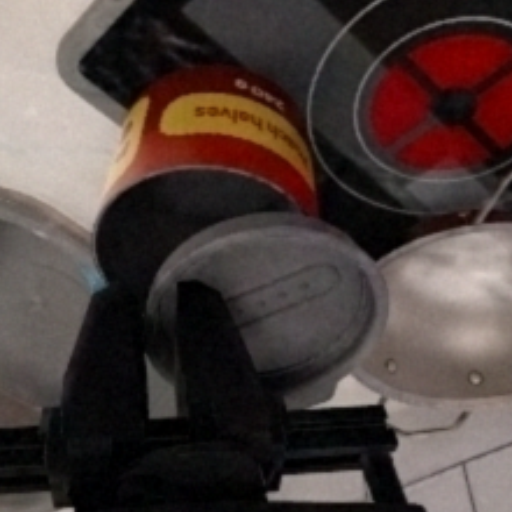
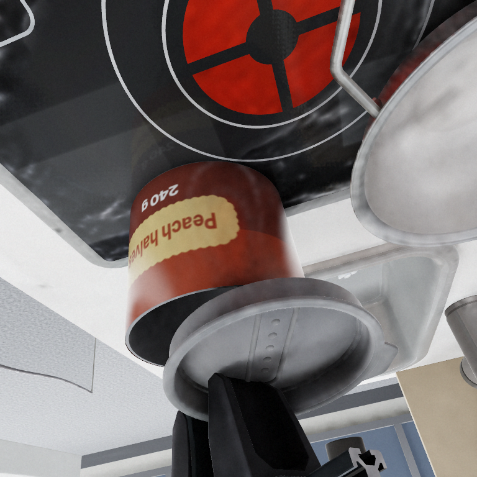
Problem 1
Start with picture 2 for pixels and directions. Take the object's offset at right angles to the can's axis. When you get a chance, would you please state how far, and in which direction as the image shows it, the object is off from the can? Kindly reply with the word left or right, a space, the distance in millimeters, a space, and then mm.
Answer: right 14 mm
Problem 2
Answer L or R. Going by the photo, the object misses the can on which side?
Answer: R
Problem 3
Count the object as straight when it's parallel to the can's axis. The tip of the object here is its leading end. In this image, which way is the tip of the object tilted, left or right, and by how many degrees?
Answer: Left, 2 degrees
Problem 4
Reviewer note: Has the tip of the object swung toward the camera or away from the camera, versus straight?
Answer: The tip has swung 11° away from the camera.
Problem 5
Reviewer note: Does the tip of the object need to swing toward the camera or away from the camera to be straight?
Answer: The tip needs to swing 11° toward the camera.
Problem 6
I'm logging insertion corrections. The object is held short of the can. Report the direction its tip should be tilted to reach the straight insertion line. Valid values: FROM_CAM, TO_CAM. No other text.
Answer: TO_CAM
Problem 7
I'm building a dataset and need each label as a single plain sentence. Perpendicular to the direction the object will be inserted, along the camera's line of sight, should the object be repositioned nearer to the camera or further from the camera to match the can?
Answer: It should be repositioned further from the camera.
